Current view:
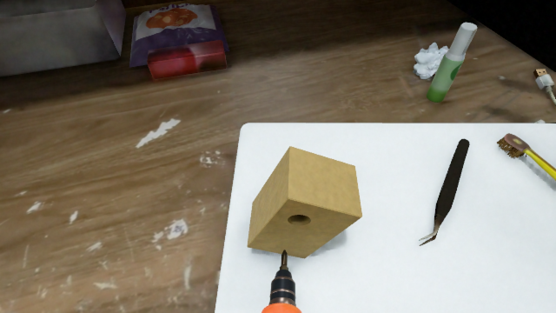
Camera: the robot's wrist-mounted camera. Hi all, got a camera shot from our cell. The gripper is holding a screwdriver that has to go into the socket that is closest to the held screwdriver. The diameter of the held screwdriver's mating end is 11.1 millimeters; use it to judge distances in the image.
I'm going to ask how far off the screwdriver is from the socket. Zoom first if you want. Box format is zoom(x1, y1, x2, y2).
zoom(220, 163, 370, 313)
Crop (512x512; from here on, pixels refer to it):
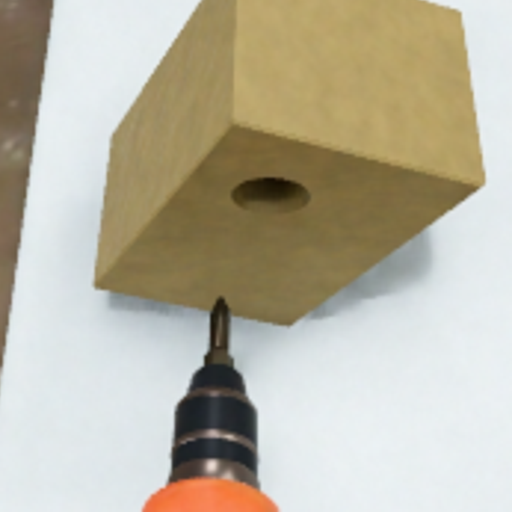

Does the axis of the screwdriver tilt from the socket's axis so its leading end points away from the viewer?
Yes

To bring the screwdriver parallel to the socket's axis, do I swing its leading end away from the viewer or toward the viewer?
Toward

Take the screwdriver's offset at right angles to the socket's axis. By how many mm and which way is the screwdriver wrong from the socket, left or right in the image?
7.0 mm left

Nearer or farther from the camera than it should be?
farther

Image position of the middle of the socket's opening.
(270, 196)

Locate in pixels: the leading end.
(221, 297)

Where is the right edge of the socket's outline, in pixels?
(310, 198)

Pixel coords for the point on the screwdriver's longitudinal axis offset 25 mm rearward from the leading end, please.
(214, 463)

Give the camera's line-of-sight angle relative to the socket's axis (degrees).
63 deg

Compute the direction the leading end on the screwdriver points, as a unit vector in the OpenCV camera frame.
[0.05, -0.57, 0.82]

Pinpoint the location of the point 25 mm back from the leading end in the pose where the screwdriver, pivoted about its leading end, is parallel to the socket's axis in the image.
(213, 484)

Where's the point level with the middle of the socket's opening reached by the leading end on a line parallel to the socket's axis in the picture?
(224, 214)
